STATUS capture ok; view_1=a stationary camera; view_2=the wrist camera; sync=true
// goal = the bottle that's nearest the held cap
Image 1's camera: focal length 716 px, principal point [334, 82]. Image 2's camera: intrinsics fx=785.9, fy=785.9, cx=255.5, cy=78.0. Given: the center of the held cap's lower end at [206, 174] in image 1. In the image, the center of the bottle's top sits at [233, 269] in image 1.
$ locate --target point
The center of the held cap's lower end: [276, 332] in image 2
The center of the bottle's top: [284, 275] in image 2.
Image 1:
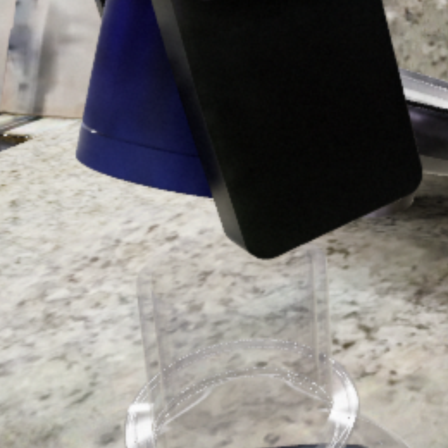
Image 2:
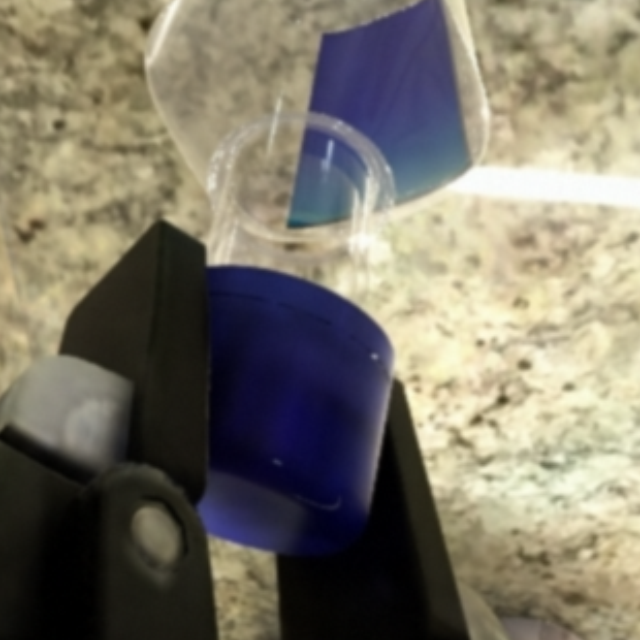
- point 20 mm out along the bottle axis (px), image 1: [222, 125]
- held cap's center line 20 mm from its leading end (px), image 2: [232, 491]
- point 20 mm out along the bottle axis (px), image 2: [265, 384]
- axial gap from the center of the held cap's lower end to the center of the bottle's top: 14.7 mm
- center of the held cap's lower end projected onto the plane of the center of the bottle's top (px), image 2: [289, 257]
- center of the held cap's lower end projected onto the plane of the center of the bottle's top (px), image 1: [215, 282]
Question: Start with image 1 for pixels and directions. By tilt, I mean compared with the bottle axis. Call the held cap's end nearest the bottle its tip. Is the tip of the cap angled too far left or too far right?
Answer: Too far left
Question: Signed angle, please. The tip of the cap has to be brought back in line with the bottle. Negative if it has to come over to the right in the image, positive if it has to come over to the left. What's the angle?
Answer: -15°
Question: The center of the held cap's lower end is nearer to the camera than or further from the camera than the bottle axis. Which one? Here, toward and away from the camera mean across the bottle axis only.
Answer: nearer
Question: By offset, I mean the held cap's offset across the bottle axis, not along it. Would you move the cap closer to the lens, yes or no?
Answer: No
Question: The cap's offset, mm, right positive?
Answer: -2.5 mm
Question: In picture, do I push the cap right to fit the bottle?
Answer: Yes
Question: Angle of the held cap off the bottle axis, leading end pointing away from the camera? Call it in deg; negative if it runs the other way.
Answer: -10
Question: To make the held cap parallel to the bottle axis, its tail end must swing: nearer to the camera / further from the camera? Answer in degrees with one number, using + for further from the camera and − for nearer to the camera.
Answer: -10
